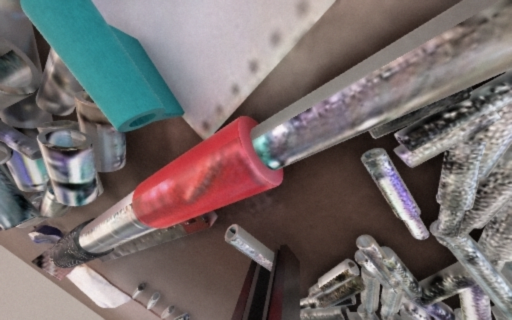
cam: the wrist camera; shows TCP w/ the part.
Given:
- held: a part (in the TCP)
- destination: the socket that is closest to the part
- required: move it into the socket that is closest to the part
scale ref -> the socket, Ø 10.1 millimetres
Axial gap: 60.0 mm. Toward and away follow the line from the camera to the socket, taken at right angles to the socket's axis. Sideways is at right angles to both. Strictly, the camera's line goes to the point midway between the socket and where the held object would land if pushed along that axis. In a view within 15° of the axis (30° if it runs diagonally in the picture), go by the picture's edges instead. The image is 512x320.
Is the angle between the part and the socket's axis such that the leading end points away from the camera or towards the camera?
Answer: Towards
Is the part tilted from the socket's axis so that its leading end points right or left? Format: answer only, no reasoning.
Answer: Left
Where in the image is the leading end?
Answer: (231, 232)
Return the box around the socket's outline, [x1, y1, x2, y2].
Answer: [129, 113, 156, 126]
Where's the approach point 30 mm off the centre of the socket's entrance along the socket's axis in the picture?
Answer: (190, 184)
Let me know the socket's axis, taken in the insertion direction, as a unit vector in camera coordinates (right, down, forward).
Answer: [-0.49, -0.84, -0.23]
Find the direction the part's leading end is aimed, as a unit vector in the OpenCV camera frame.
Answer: [-0.59, -0.67, -0.46]
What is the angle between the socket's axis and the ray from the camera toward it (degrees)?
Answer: 76
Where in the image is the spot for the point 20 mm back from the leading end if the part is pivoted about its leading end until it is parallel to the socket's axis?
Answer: (252, 261)
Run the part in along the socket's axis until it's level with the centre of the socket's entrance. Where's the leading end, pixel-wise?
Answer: (149, 118)
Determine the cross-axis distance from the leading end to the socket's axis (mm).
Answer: 2.9
